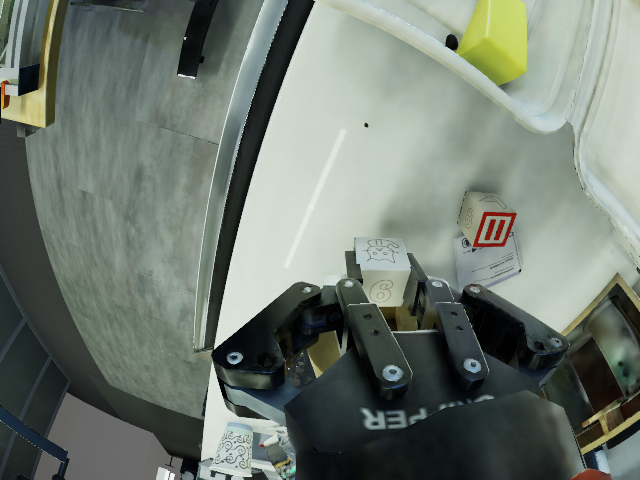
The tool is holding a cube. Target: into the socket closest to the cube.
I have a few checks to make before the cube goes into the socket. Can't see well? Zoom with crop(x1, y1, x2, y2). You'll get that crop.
crop(300, 210, 450, 360)
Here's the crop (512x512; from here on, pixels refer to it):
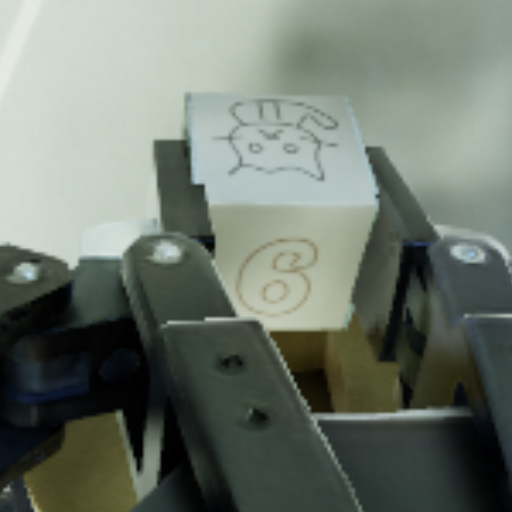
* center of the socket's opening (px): (259, 389)
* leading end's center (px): (256, 270)
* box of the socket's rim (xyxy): [168, 316, 358, 469]
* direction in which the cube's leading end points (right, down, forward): [0.00, 0.82, 0.58]
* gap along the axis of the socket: 2.38 cm
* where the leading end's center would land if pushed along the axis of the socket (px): (257, 351)
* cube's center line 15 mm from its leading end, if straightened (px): (255, 211)
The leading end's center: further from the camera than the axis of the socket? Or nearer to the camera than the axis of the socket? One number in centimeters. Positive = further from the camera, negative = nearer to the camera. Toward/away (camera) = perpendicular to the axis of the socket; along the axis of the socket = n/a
0.97
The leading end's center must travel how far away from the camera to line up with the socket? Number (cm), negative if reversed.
-0.97
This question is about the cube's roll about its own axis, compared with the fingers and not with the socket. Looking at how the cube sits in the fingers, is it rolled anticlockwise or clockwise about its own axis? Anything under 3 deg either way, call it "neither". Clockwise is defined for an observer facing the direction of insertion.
neither
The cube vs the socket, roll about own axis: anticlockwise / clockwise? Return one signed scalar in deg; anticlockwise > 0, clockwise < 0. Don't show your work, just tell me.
-2
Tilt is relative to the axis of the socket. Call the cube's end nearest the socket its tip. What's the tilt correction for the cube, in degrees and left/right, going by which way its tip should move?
8° right
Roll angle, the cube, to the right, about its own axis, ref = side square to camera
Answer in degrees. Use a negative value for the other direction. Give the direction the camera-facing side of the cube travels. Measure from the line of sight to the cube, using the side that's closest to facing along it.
13
